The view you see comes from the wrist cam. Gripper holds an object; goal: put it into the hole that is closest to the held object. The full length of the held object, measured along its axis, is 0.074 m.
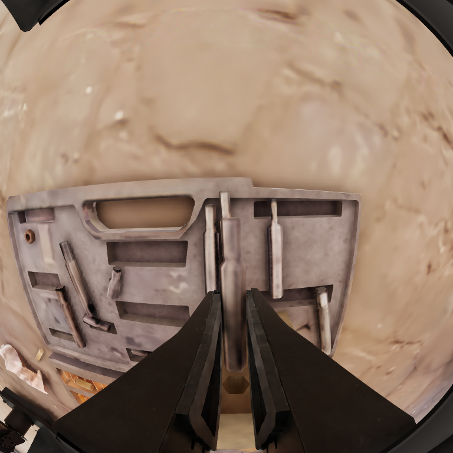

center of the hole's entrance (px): (235, 384)
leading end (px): (235, 366)
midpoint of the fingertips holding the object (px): (233, 300)
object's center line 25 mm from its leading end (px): (234, 326)
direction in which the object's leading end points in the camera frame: [0.04, 0.99, 0.10]
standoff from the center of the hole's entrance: 16.3 mm
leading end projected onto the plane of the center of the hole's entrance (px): (236, 384)
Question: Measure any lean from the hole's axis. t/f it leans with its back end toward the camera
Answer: false
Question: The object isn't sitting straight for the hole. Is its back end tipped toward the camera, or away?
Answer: Away
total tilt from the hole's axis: 6 degrees
